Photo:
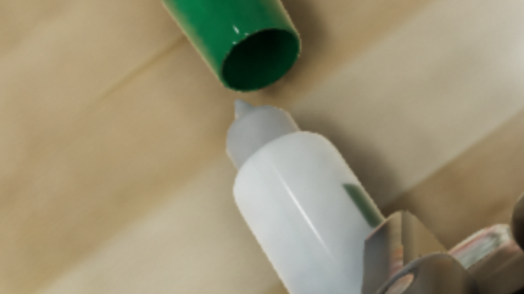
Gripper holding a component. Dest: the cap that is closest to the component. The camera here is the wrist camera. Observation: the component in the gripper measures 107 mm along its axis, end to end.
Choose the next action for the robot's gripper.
Shift the component 6.7 mm right. Then guide it straight in.
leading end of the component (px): [237, 101]
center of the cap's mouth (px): [260, 60]
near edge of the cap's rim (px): [247, 36]
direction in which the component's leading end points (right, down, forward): [-0.52, -0.72, 0.47]
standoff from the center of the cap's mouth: 4.6 mm
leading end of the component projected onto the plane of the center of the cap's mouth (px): [226, 82]
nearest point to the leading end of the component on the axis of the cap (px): [272, 78]
